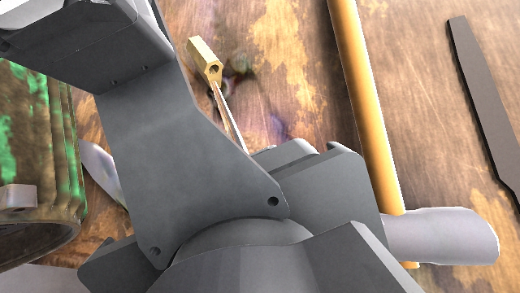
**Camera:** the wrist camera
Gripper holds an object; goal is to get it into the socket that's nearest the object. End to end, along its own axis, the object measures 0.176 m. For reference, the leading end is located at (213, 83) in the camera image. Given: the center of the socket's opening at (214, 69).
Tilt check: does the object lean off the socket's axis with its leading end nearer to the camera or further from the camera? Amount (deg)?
nearer, 4.5 deg
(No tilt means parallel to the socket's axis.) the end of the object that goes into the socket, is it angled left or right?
right
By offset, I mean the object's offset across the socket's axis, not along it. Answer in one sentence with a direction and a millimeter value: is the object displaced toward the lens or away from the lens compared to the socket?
It is displaced 4 mm toward the lens.
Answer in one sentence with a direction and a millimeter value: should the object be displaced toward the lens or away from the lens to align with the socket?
It should be displaced 4 mm away from the lens.
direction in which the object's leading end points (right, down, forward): [-0.38, -0.89, 0.26]
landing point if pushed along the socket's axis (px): (205, 72)
